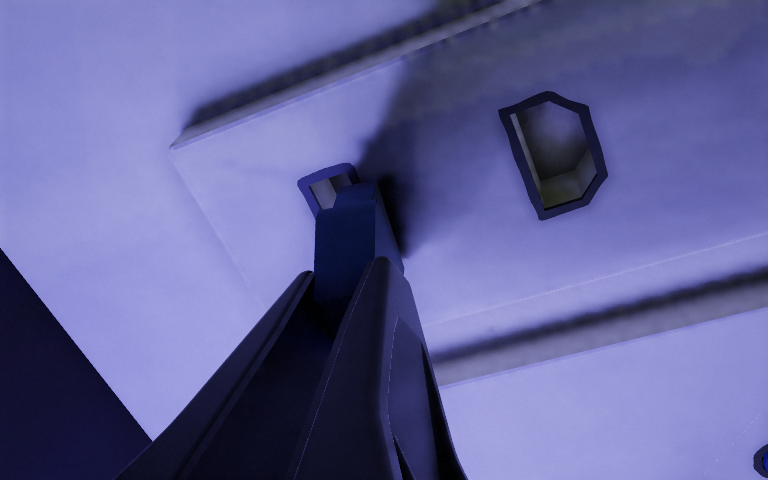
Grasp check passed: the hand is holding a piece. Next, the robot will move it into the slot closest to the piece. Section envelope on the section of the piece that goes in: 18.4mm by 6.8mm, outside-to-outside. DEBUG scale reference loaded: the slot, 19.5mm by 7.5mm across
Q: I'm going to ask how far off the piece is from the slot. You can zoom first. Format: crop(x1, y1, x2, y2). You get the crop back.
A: crop(280, 110, 490, 320)
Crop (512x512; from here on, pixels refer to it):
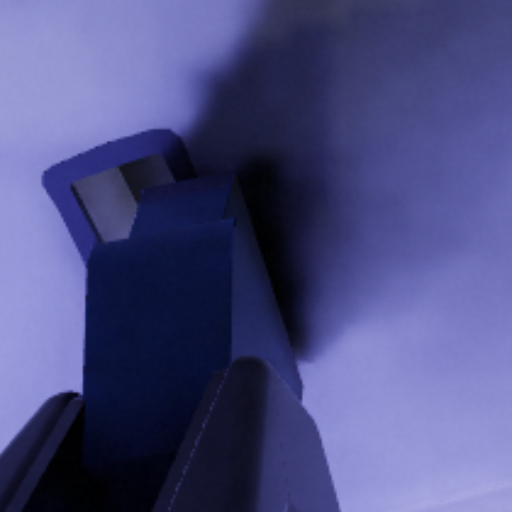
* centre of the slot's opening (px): (170, 279)
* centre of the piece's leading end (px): (225, 291)
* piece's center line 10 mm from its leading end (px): (208, 370)
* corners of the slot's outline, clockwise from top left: (65, 183), (161, 149), (270, 371), (179, 398)
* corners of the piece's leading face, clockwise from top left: (142, 188), (235, 169), (304, 387), (217, 402)
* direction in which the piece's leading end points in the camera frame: [0.10, -0.54, 0.84]
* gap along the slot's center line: 0.22 cm
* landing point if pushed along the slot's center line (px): (229, 275)
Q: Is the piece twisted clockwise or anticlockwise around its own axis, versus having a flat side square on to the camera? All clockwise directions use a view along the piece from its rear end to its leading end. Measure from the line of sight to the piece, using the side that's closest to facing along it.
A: anticlockwise
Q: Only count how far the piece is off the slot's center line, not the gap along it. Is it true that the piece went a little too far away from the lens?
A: No
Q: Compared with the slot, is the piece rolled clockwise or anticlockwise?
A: clockwise
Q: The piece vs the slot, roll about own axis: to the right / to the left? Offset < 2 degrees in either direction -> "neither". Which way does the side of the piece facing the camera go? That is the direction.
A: right
